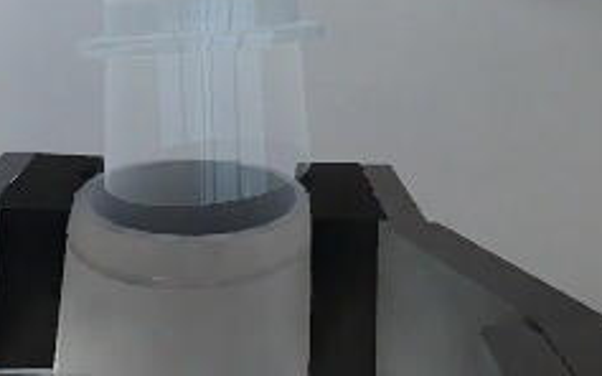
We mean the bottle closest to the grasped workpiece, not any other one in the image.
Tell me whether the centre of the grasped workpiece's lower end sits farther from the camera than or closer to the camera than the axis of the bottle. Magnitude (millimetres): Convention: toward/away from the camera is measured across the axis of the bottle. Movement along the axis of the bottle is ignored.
Unclear from this view: probably between 8.0 mm closer and 13.0 mm farther. I'd look again from closer, or from another side.
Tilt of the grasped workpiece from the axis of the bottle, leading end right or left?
Right
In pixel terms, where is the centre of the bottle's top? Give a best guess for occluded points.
[205, 46]
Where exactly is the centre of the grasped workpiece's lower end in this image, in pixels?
[194, 190]
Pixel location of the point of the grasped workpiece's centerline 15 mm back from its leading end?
[186, 328]
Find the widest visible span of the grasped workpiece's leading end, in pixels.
240 px
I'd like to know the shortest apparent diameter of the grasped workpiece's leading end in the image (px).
87 px
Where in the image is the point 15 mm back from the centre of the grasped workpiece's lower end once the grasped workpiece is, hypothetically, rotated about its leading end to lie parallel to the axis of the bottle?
[199, 327]
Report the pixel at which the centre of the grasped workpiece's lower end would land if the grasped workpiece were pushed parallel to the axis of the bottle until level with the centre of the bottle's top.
[189, 46]
